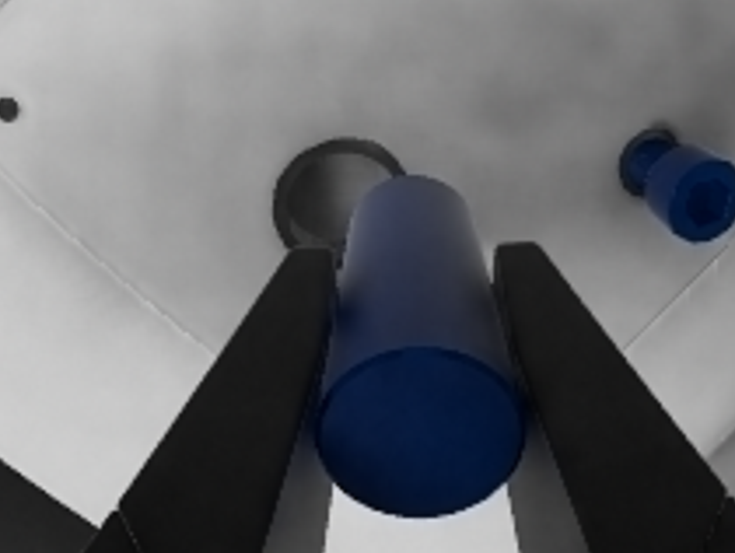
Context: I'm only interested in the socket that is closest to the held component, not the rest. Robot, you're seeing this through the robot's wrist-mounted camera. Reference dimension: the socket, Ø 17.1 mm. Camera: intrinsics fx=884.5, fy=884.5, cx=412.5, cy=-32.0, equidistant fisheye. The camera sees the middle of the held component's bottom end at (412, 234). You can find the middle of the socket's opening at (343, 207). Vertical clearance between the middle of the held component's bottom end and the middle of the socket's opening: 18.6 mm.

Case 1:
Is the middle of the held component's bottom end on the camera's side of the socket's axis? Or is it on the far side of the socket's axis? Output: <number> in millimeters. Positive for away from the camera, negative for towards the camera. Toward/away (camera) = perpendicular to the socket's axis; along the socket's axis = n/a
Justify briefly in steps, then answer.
Leading end at (412, 234), socket at (343, 207)
Gap along the axis ≈ 18.6 mm
Pushed straight in, it lands at (388, 185)
Its miss has a component of 4.6 px towards the camera
Scale that way ≈ 6.26 px/mm
Offset = 4.6 / 6.26 = 0.7 mm
Answer: -0.7
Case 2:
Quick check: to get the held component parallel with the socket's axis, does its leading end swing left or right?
left
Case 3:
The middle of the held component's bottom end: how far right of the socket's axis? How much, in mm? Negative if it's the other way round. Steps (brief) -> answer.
Leading end at (412, 234), socket at (343, 207)
Gap along the axis ≈ 18.6 mm
Pushed straight in, it lands at (388, 185)
Its miss has a component of 49.9 px right
Scale that way ≈ 6.79 px/mm
Offset = 49.9 / 6.79 = 7.3 mm
Answer: 7.3
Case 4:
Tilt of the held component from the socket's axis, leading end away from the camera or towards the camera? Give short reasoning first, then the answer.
If it were straight, the held component would be seen about 26° from end-on
It's seen about 19° from end-on
Its back end leans 26 - 19 = 7° towards the camera, so its leading end points away from the camera
Answer: away
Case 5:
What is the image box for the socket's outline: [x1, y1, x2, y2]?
[286, 153, 400, 259]
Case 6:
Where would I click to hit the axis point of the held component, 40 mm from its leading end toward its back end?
(418, 385)
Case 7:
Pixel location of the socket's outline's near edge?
(322, 156)
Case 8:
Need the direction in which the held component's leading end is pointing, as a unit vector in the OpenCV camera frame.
[-0.01, -0.04, 1.00]
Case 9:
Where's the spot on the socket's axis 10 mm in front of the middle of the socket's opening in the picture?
(352, 234)
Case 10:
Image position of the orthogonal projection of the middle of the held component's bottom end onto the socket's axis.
(360, 260)
